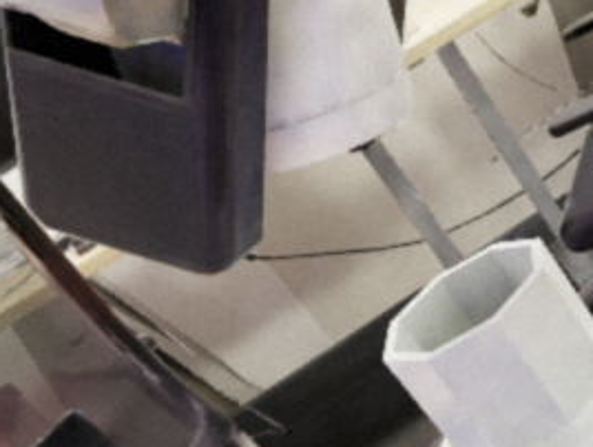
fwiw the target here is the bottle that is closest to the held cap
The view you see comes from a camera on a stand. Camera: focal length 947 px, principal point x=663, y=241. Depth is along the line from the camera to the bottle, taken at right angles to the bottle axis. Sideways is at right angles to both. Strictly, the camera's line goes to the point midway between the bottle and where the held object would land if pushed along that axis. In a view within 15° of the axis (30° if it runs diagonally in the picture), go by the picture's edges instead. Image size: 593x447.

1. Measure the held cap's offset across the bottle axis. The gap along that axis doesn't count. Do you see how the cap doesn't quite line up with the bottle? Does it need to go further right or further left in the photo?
It needs to go further right.
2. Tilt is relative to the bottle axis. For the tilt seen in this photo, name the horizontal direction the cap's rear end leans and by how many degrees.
Right, 17°
